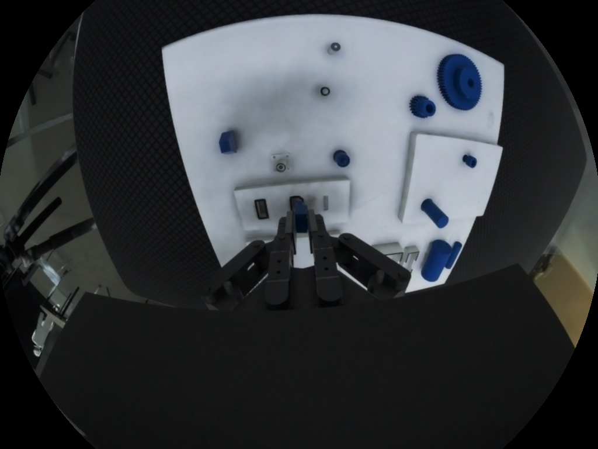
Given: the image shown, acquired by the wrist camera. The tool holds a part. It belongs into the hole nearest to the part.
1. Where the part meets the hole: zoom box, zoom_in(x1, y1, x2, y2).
zoom_in(250, 160, 350, 260)
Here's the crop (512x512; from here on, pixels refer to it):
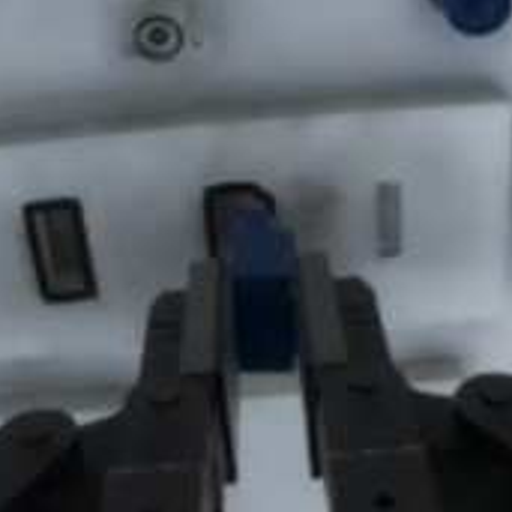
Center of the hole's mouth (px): [242, 234]
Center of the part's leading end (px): [259, 250]
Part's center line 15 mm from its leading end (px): [262, 293]
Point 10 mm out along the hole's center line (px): [244, 260]
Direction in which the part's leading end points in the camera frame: [-0.03, -0.58, 0.81]
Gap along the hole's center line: 6.1 mm
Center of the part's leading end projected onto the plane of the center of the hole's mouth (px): [257, 235]
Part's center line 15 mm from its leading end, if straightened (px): [262, 292]
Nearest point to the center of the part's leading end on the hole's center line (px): [243, 250]

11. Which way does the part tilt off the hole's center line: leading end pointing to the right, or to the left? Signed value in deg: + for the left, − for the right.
-1

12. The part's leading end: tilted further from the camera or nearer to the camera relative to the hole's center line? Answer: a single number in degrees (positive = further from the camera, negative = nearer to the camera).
-1
